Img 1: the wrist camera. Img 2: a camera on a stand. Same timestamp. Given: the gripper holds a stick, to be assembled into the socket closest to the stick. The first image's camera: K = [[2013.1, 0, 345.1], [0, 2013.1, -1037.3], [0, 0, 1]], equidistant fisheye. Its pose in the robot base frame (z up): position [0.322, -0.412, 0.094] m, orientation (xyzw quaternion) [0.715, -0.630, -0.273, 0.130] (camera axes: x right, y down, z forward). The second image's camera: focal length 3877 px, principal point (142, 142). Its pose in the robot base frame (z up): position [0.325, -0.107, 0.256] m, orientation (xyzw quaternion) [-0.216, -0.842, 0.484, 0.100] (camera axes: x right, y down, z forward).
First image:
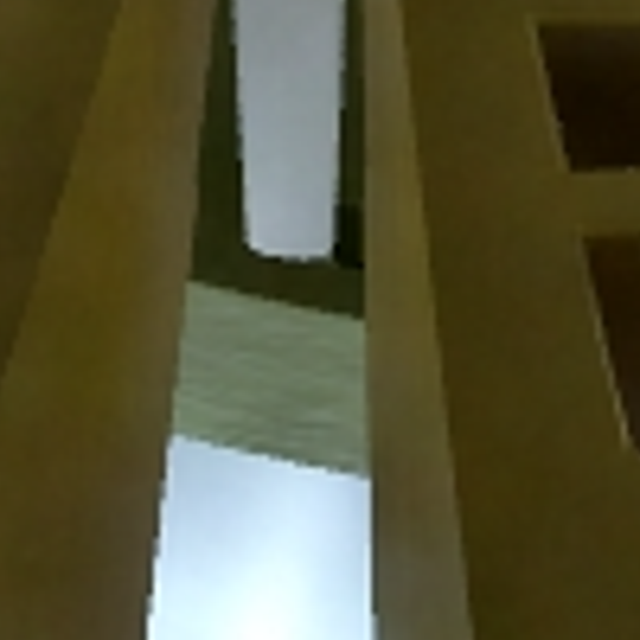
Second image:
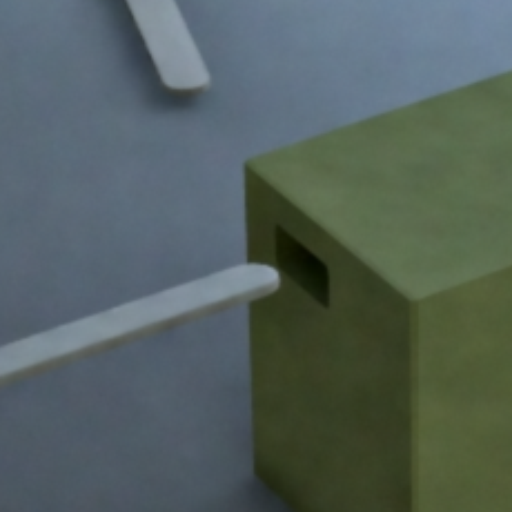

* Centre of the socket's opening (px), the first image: (380, 243)
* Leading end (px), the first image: (290, 251)
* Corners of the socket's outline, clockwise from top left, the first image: (323, 200), (452, 226), (438, 285), (307, 259)
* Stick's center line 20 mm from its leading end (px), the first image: (289, 158)
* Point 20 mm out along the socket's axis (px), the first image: (388, 152)
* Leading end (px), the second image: (273, 273)
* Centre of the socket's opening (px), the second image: (301, 266)
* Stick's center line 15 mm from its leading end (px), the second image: (147, 316)
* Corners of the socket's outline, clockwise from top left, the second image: (274, 221), (328, 267), (329, 311), (275, 265)
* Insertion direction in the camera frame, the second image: [0.87, -0.29, 0.41]
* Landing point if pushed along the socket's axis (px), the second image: (332, 252)
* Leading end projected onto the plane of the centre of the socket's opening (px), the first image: (291, 280)
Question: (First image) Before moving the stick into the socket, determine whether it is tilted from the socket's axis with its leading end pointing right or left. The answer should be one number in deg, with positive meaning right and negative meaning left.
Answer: -0.3
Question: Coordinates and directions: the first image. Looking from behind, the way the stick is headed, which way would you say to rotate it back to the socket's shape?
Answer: Clockwise.
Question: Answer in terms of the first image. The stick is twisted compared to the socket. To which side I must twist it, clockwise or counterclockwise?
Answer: Clockwise
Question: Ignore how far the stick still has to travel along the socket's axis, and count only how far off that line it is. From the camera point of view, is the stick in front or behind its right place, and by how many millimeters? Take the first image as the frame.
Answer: In front, 3.6 mm
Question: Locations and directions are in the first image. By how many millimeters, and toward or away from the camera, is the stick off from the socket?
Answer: 3.6 mm toward the camera.
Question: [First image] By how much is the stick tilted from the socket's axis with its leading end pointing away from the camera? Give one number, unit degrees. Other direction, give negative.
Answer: +0.3
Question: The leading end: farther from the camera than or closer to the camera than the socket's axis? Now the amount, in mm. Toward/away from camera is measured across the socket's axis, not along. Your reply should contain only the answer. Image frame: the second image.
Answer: 7.9 mm closer
